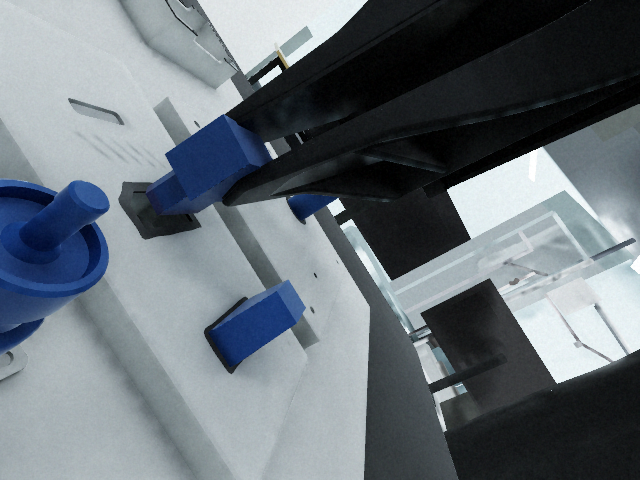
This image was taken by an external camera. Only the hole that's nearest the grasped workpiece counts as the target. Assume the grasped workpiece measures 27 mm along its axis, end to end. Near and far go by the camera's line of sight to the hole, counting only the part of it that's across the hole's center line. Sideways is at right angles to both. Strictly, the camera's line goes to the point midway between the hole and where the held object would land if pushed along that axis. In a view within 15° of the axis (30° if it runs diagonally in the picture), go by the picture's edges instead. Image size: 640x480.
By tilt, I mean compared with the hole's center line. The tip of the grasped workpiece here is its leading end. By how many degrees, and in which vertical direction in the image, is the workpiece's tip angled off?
3° up
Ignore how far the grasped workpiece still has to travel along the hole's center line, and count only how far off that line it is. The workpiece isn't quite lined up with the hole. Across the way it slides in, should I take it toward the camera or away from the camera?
toward
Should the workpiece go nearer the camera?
Yes
